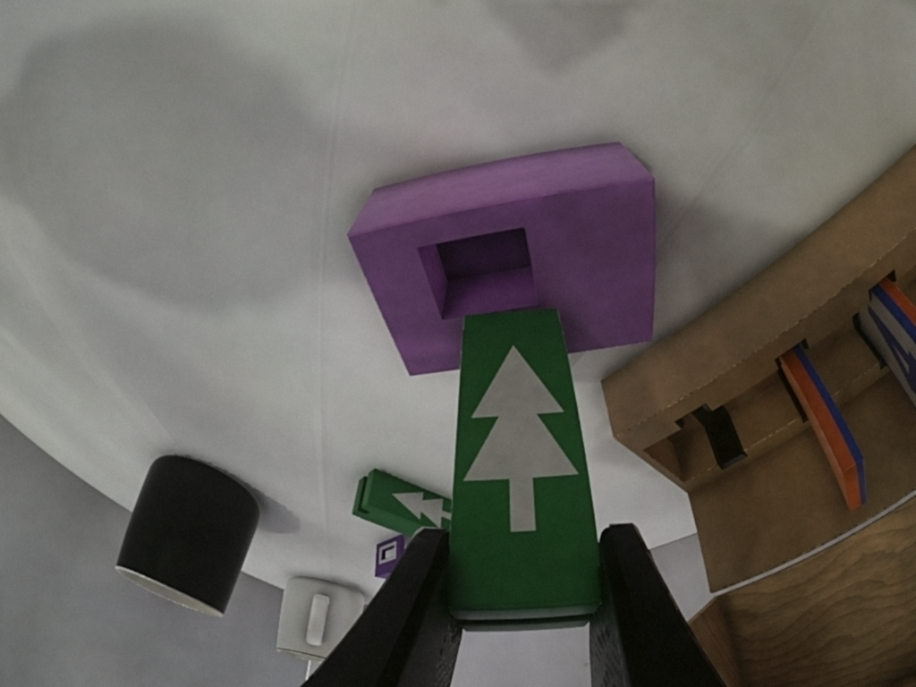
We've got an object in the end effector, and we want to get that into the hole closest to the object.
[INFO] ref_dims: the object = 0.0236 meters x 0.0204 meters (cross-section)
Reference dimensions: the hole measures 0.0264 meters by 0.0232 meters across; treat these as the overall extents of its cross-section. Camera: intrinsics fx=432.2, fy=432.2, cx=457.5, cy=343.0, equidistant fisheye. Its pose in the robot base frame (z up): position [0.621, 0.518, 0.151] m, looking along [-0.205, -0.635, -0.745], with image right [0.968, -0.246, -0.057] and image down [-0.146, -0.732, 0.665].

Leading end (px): (512, 340)
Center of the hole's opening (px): (480, 276)
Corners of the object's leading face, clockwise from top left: (463, 313), (557, 306), (556, 364), (472, 370)
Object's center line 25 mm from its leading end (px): (517, 415)
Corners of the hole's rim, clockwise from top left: (416, 247), (524, 227), (538, 304), (442, 320)
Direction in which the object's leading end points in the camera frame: [0.05, -0.67, 0.74]
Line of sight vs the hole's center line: 33°
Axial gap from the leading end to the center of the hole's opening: 6.5 mm
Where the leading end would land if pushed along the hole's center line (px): (511, 324)
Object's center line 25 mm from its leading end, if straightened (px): (516, 415)
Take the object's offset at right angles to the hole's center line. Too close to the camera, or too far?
Too far.
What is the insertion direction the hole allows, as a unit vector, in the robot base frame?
[0.00, 0.00, -1.00]
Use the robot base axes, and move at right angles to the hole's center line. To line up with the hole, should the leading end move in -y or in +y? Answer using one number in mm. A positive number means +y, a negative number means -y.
+17.0
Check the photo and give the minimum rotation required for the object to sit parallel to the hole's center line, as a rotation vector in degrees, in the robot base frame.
[0, -1, 0]
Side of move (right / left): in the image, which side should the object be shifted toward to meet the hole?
Left
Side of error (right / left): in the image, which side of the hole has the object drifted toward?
Right
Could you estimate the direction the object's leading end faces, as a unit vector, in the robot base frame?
[-0.01, 0.01, -1.00]
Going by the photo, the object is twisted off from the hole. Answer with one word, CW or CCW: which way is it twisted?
CW
